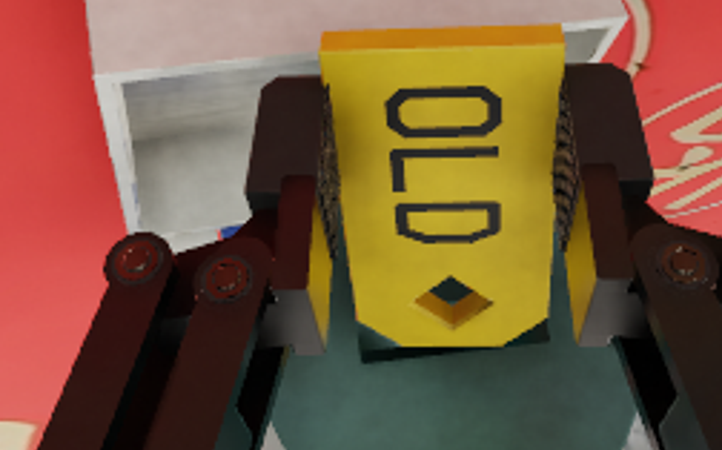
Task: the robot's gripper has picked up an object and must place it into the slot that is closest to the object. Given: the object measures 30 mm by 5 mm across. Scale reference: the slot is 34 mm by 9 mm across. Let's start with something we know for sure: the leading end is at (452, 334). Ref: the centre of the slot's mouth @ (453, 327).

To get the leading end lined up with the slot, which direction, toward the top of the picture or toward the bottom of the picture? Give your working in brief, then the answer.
Leading end at (452, 334), slot at (453, 327)
Gap along the axis ≈ 8.6 mm
Pushed straight in, it lands at (442, 348)
Its miss has a component of 22.0 px toward the bottom of the picture
Scale that way ≈ 5.72 px/mm
Offset = 22.0 / 5.72 = 3.8 mm
Final answer: up

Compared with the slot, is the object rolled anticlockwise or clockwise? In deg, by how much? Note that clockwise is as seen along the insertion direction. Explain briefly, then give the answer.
Across its leading end, its midline runs from (395, 335) to (510, 333)
Matched to the slot, that would run from (395, 344) to (508, 324)
So it's rolled about 12° clockwise
Final answer: clockwise, 12°

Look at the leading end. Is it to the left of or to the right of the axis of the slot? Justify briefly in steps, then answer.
Leading end at (452, 334), slot at (453, 327)
Gap along the axis ≈ 8.6 mm
Pushed straight in, it lands at (442, 348)
Its miss has a component of 11.3 px to the left
Scale that way ≈ 5.65 px/mm
Offset = 11.3 / 5.65 = 2.0 mm
Final answer: left

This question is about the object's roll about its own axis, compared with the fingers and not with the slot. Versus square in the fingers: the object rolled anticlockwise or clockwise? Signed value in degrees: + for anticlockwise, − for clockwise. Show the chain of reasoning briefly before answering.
Across its leading end, its midline runs from (395, 335) to (510, 333)
Square in the fingers, that would run from (395, 336) to (510, 333)
So it's rolled about 1° clockwise
Final answer: -1

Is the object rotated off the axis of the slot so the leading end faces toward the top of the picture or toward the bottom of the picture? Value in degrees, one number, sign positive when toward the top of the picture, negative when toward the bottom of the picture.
-21

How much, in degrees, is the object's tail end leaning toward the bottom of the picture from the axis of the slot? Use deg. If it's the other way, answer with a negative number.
-21

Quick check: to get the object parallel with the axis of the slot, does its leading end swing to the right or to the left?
left

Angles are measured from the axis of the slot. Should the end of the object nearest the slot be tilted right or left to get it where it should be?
left

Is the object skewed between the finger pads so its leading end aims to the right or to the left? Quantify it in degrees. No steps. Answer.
0°
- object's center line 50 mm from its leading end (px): (443, 95)
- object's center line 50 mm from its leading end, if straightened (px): (538, 213)
